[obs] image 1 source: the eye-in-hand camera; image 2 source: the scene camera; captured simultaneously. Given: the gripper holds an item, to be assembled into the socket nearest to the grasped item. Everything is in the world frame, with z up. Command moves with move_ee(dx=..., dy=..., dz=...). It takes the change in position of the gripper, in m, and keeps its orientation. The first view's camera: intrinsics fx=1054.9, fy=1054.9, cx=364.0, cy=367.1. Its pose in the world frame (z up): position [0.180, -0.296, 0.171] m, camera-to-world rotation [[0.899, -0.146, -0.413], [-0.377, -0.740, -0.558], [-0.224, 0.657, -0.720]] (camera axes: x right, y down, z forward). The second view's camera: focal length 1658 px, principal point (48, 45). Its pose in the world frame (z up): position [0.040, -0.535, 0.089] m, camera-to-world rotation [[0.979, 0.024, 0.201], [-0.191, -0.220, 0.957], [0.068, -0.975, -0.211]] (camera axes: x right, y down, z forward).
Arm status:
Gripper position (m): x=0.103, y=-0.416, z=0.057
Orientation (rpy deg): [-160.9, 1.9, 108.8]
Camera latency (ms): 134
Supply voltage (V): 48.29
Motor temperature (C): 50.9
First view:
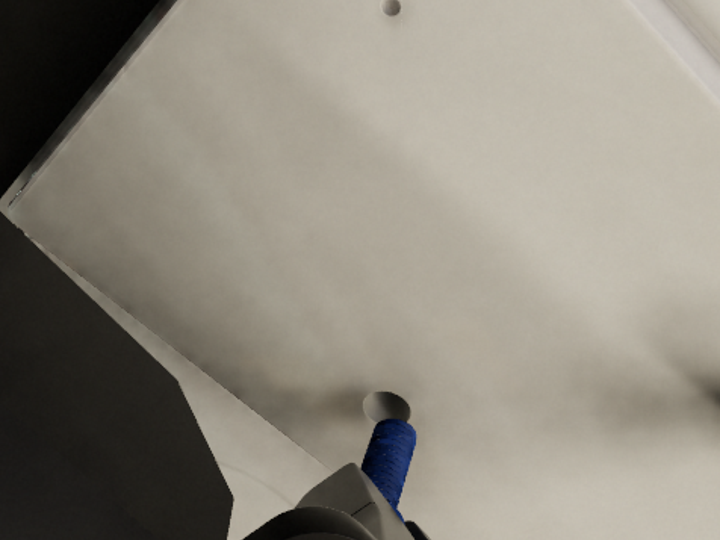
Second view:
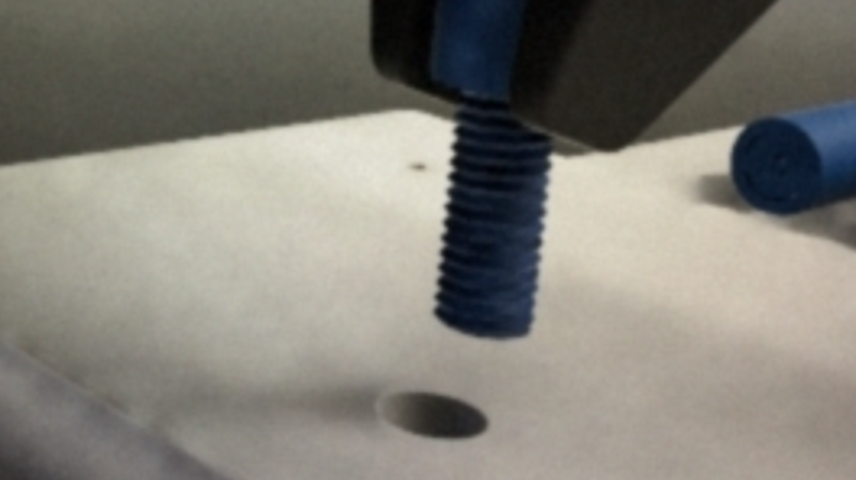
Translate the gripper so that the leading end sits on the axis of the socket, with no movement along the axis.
move_ee(dx=-0.004, dy=-0.001, dz=0.000)
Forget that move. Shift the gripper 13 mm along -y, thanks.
move_ee(dx=0.000, dy=-0.013, dz=0.000)
